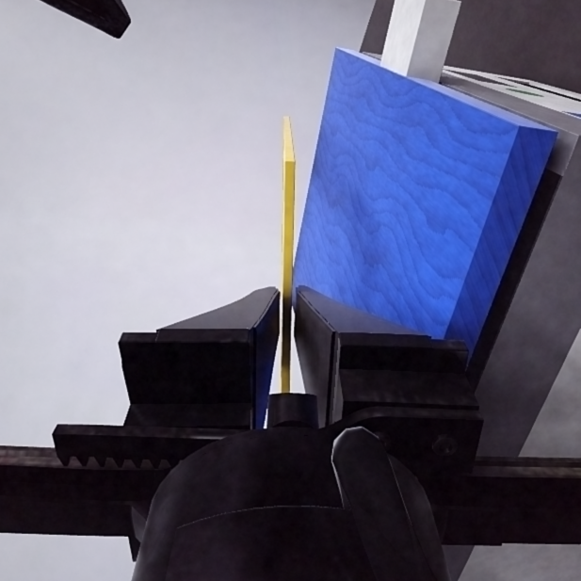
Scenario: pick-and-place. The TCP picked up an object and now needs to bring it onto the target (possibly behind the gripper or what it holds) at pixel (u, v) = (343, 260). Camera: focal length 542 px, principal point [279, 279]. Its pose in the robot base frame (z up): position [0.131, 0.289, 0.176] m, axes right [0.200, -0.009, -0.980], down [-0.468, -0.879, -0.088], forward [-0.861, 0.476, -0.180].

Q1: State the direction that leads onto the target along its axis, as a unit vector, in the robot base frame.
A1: [0.00, 0.00, -1.00]
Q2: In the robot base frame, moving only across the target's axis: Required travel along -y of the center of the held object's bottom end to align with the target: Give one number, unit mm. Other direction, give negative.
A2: +17.1
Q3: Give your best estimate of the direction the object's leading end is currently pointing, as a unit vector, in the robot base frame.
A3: [0.19, -0.02, -0.98]
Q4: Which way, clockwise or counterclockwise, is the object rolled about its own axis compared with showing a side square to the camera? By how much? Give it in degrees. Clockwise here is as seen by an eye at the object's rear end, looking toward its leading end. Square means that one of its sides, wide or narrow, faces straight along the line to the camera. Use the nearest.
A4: 19.0° clockwise
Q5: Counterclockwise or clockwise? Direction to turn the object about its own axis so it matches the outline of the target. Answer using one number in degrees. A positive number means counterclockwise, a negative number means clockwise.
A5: -5.3
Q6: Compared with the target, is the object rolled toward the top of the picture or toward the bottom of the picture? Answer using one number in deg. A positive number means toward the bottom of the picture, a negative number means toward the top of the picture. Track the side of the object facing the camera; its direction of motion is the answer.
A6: -5.3
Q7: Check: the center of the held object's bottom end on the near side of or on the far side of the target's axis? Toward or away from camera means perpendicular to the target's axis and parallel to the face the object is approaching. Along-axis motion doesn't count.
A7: far side
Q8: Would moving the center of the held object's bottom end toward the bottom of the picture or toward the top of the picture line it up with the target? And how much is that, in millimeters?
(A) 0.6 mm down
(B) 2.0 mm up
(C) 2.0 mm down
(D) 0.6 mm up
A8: C
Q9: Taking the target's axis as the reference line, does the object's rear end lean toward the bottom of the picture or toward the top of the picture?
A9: down
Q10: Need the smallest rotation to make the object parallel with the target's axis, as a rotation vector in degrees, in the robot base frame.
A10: [1, 11, 0]
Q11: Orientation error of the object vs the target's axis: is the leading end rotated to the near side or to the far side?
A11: near side
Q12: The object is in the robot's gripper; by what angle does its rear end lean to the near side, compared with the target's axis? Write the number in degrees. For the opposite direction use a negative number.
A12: -10.1
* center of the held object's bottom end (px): [289, 250]
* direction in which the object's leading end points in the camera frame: [1.00, 0.01, 0.00]
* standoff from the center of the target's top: 17.6 mm
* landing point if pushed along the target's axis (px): [326, 253]
